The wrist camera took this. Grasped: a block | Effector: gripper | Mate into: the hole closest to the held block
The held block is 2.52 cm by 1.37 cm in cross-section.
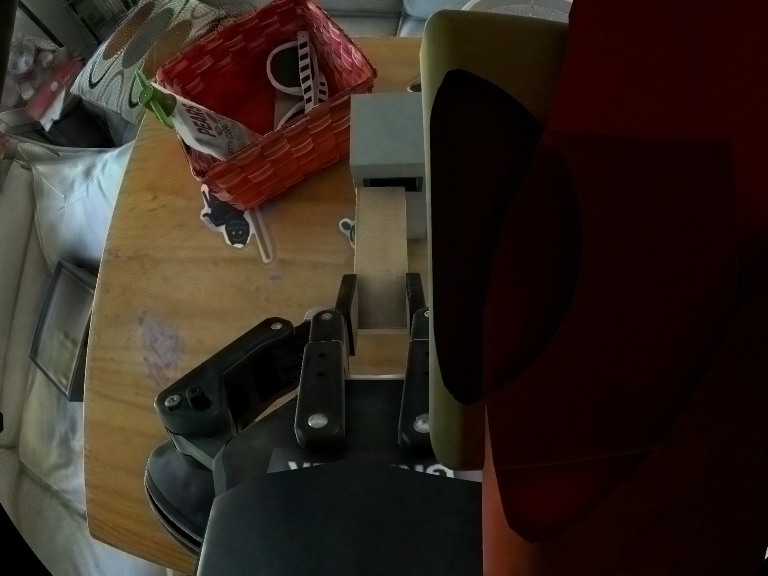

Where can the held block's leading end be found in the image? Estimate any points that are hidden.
(380, 193)
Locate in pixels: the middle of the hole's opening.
(393, 185)
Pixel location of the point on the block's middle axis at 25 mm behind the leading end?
(381, 235)
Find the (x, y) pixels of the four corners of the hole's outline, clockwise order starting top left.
(367, 179), (418, 177), (416, 190), (369, 192)
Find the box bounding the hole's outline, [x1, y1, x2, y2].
[367, 177, 418, 192]
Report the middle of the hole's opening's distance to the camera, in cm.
20.9 cm
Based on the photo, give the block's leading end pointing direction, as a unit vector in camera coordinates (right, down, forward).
[-0.01, -0.95, 0.30]
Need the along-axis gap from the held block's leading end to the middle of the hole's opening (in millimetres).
3.9
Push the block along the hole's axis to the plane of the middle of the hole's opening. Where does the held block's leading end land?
(380, 186)
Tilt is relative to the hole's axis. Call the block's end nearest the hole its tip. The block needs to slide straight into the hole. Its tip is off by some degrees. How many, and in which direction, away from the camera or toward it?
4.2 degrees, away from the camera.
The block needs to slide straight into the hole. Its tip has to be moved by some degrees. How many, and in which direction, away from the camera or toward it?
4.2 degrees, toward the camera.
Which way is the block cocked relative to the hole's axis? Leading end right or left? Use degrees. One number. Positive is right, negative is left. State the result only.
1.0
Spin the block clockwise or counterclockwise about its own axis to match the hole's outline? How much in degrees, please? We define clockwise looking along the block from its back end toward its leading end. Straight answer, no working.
1.7° counterclockwise
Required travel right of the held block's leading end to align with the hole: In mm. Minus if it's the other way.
6.7
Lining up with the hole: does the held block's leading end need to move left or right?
right
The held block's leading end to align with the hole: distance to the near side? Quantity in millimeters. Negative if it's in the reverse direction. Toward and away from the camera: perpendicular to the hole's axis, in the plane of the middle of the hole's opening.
1.5
